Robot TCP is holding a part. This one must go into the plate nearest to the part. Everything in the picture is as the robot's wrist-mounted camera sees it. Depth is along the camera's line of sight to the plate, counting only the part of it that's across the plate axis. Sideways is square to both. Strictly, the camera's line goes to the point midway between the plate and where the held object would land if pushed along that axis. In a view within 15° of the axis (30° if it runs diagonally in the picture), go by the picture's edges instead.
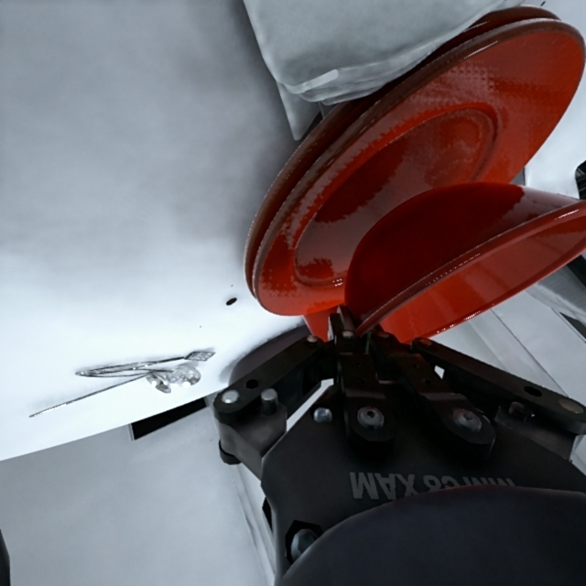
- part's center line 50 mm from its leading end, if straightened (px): (450, 293)
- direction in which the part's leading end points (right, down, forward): [-0.33, -0.81, 0.48]
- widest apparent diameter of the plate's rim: 382 px
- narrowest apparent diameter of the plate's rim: 127 px
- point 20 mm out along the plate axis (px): (411, 253)
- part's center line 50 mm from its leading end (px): (447, 292)
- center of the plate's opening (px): (396, 235)
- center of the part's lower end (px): (407, 240)
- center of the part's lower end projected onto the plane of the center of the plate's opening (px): (395, 226)
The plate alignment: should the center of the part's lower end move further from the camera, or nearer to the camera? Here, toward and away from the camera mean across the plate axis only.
further
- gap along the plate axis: 14.8 mm
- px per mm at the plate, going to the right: 1.3
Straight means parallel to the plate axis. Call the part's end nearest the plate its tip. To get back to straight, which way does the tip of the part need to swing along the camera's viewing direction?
Toward the camera
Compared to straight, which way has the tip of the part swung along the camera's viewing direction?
Away from the camera
